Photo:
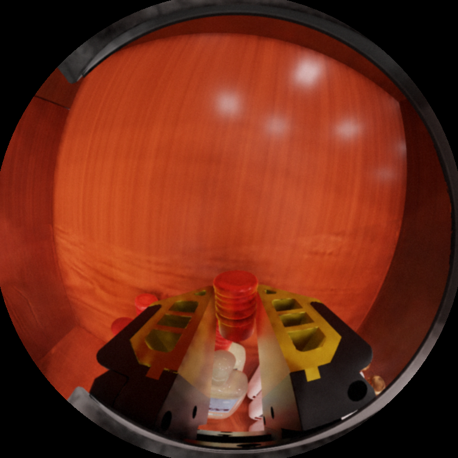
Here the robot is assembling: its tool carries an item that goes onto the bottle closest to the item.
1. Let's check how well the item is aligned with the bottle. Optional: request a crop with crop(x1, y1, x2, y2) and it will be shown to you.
crop(140, 250, 290, 400)
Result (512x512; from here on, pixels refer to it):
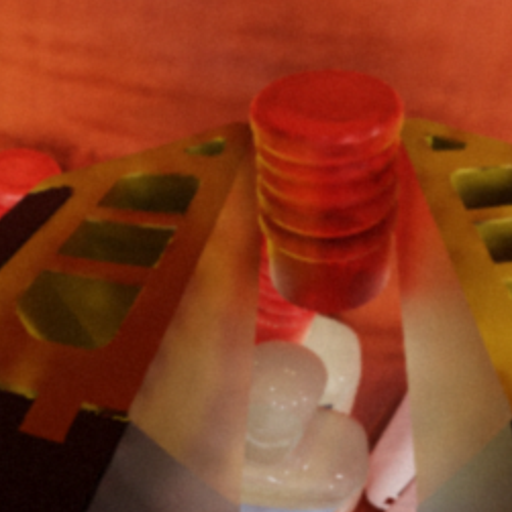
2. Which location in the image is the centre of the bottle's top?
[283, 372]
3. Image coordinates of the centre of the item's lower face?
[330, 272]
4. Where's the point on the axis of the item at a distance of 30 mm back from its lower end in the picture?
[327, 136]
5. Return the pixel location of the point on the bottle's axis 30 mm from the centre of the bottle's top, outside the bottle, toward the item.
[309, 287]
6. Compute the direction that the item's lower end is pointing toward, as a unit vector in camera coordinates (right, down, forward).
[0.04, 0.98, 0.18]
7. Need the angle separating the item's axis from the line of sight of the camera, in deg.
43.9°
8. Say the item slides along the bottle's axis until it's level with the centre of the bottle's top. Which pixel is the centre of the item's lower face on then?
[300, 365]
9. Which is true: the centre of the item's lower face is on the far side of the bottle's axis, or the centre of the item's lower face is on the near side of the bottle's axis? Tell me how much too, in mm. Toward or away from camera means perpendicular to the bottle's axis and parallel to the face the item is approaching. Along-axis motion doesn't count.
Far side, 3.2 mm
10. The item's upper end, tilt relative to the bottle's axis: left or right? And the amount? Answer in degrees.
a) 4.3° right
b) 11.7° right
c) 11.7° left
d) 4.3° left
c
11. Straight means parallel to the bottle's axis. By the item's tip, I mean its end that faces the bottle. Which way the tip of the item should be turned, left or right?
It should be turned to the left.
